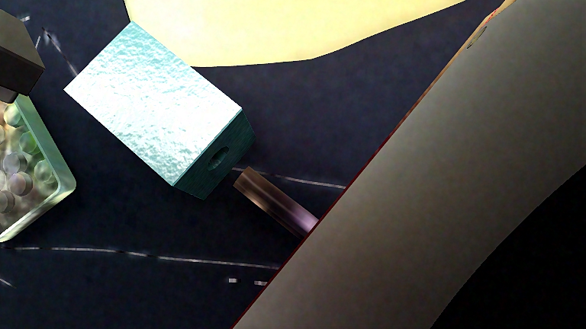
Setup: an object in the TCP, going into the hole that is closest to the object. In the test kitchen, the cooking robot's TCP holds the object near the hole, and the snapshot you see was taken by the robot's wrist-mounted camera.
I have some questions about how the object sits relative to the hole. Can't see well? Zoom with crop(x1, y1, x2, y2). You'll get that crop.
crop(160, 100, 330, 270)
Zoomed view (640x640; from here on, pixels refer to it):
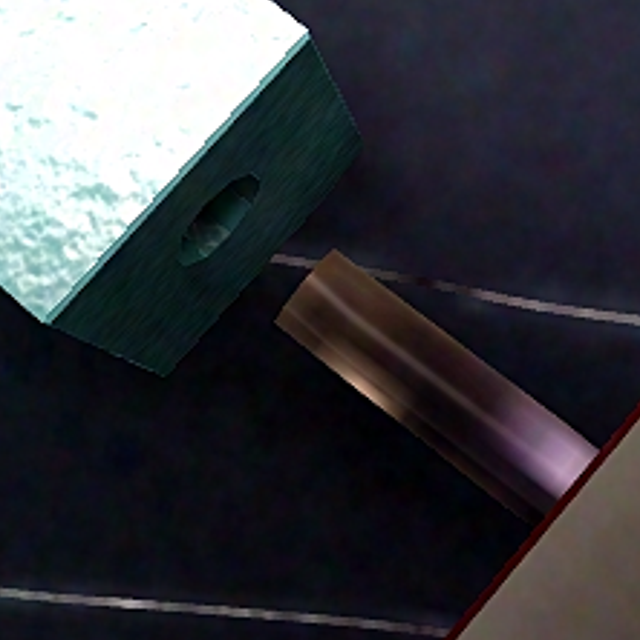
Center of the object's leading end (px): (305, 286)
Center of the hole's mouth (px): (219, 219)
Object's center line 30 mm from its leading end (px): (525, 457)
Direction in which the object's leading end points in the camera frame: [-0.79, -0.62, 0.01]
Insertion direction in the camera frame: [-0.76, -0.62, 0.18]
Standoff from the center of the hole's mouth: 14 mm
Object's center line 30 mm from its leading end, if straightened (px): (518, 465)
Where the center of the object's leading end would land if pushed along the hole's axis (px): (211, 207)

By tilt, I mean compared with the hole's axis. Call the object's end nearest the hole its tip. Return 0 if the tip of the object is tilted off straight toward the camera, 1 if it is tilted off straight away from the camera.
0

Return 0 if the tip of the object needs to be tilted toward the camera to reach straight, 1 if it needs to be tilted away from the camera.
1

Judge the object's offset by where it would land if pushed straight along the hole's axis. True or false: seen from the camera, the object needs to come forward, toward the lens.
False

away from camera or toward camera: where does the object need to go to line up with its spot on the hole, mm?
away from camera, 5 mm
